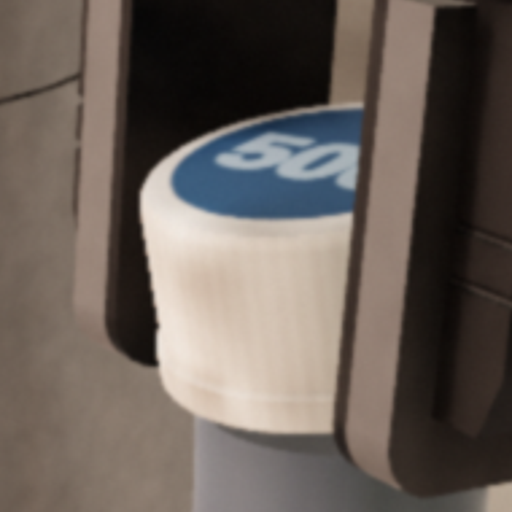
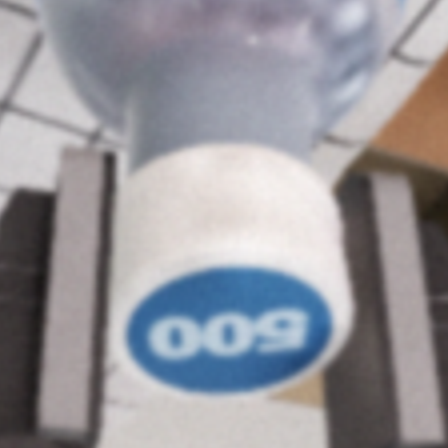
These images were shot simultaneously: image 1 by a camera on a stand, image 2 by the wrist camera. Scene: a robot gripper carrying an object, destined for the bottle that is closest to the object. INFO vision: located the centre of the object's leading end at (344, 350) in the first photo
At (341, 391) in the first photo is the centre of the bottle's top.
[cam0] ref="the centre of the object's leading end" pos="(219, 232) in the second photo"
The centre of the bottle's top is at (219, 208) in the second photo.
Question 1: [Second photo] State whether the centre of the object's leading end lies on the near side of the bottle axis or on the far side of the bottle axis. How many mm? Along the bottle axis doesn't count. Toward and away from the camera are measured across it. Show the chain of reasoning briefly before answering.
The second photo: leading end at (219, 232), bottle at (219, 208)
The first photo: leading end at (344, 350), bottle at (341, 391)
Let g be the gap along the axis, d the offset away from the second photo's camera, and s the offset to the right in the second photo
s ≈ 0.1 mm
In the second photo it looks 3.1 mm out along the axis: 0.78 g + 0.63 d = 3.1
In the first photo it looks 0.2 mm across the axis (right is positive): 0.65 d - 0.76 s = 0.2
Solving: g = 3.6 mm, d = 0.4 mm
Final answer: 0.4 mm to the far side
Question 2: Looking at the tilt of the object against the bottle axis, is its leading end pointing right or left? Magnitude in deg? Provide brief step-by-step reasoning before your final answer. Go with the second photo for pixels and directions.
Leading end at (219, 232)
10 mm back along its center line: (225, 290)
If it were straight, that would be at (219, 295)
The difference has a component of 5.9 px right
At about 8.09 px/mm, that's 5.9 / 8.09 = 0.7 mm
Its back end leans asin(0.7 / 10) = 4° that way, so its leading end points left
Final answer: 4 degrees left
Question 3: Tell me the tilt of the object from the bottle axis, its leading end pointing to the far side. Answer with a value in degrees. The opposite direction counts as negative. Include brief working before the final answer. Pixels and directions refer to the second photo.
Leading end at (219, 232)
10 mm back along its center line: (225, 290)
If it were straight, that would be at (219, 295)
The difference has a component of 4.6 px to the near side
At about 4.55 px/mm, that's 4.6 / 4.55 = 1.0 mm
Its back end leans asin(1.0 / 10) = 6° that way, so its leading end points to the far side
Final answer: +6
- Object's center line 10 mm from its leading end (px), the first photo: (330, 241)
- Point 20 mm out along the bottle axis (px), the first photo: (343, 168)
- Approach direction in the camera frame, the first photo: [0.02, 0.92, 0.39]
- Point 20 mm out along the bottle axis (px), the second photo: (218, 335)
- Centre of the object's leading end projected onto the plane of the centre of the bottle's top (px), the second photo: (219, 210)
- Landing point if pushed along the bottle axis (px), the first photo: (343, 390)
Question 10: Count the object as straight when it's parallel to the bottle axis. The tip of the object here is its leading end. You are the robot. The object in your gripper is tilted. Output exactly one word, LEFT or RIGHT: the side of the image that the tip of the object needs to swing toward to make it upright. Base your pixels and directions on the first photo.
LEFT
